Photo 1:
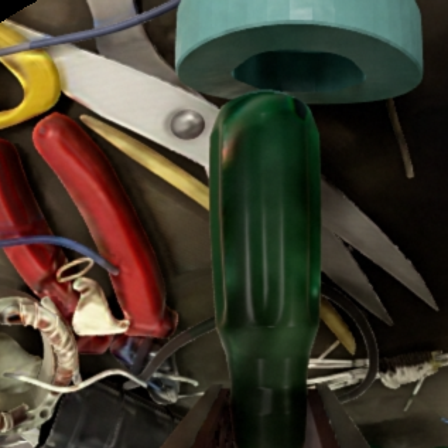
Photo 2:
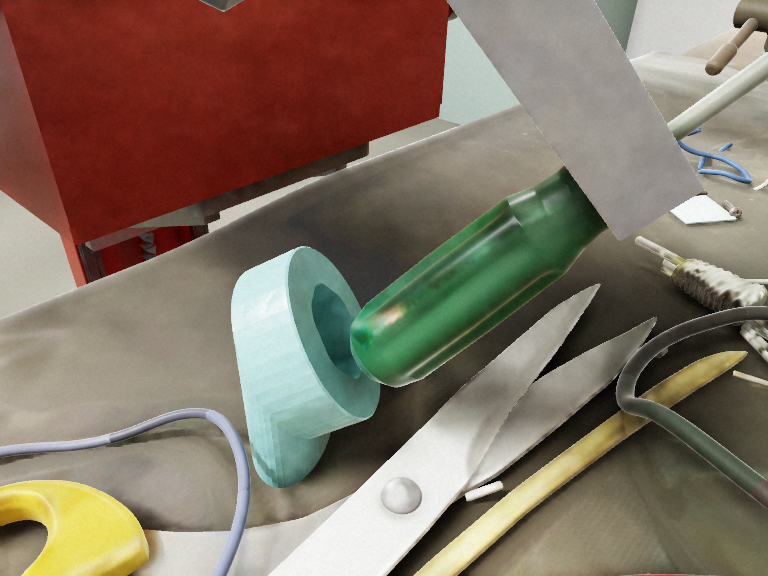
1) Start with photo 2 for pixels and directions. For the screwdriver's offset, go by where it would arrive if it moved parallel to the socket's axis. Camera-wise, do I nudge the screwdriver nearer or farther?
farther
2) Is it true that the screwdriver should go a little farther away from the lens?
Yes
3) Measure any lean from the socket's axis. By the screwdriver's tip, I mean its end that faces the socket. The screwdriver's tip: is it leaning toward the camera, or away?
away
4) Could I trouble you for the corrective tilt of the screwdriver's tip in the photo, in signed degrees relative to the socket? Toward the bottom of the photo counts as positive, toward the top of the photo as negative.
-14°
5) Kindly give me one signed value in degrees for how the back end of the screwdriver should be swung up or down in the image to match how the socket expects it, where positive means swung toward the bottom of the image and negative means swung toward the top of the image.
+14°
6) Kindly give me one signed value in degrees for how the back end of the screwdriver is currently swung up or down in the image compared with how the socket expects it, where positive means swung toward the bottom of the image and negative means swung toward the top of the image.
-14°
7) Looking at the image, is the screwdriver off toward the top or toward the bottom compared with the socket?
It's off toward the bottom of the image.
